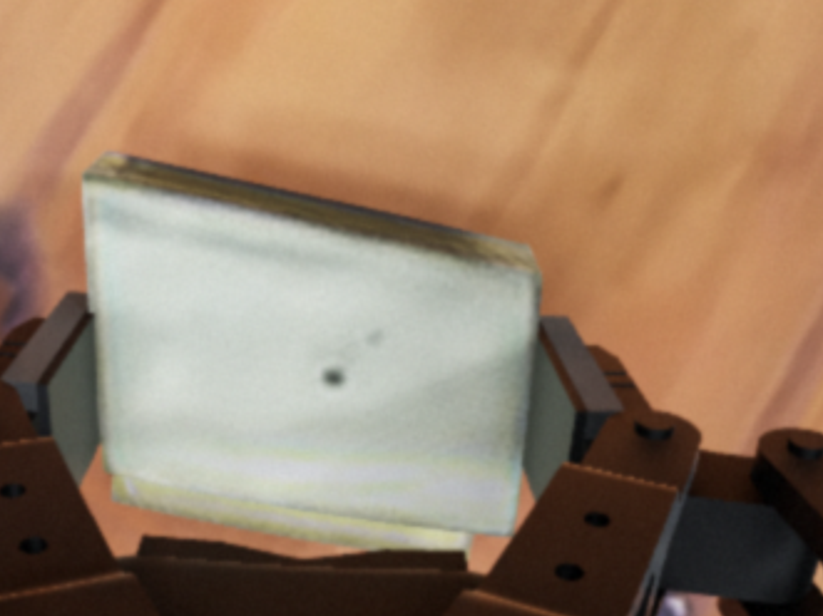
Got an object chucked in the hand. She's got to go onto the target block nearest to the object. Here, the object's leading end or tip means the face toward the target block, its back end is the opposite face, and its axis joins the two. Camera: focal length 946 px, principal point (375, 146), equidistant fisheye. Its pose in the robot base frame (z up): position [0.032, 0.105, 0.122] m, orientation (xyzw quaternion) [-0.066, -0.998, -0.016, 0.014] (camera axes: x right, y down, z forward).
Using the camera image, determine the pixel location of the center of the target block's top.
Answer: (305, 437)

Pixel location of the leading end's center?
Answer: (313, 337)

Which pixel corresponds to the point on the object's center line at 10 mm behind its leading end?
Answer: (312, 360)

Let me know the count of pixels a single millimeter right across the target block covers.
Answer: 5.8

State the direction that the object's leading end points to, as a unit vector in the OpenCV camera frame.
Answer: [-0.04, -0.15, 0.99]

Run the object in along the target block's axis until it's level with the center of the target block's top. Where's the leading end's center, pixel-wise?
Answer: (314, 328)

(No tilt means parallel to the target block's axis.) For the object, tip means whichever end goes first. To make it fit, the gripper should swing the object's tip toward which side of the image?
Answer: Right

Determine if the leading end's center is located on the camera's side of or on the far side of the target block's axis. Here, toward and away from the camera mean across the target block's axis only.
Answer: camera's side

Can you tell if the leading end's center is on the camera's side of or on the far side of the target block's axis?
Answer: camera's side

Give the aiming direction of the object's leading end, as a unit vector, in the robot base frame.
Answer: [-0.01, -0.12, -0.99]

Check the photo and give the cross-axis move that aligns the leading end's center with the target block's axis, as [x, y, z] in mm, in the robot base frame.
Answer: [4.5, 19.3, 0.0]

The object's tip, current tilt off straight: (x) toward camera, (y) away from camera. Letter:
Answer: x

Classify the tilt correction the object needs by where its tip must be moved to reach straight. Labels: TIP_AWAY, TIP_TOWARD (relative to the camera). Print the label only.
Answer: TIP_AWAY

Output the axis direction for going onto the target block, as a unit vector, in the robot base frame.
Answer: [0.00, 0.00, -1.00]

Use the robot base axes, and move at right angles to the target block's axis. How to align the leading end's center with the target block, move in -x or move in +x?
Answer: +x
